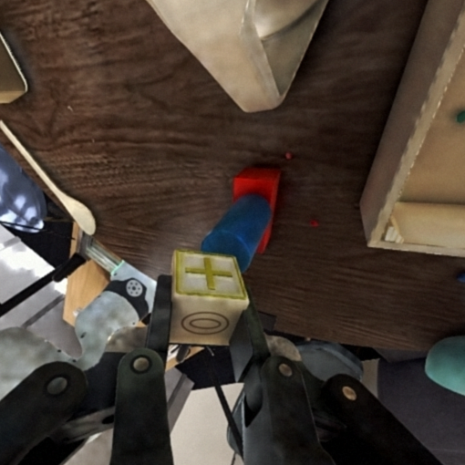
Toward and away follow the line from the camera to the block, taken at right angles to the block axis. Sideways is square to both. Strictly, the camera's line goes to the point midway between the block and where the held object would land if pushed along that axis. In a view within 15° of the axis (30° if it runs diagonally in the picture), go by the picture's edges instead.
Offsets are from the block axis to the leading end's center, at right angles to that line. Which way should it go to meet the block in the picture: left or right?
Right

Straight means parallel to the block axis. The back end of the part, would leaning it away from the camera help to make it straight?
Yes

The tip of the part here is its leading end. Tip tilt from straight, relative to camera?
13° away from the camera.

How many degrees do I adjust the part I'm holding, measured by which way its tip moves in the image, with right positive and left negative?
24°

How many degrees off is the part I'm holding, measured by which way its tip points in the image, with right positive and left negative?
-24°
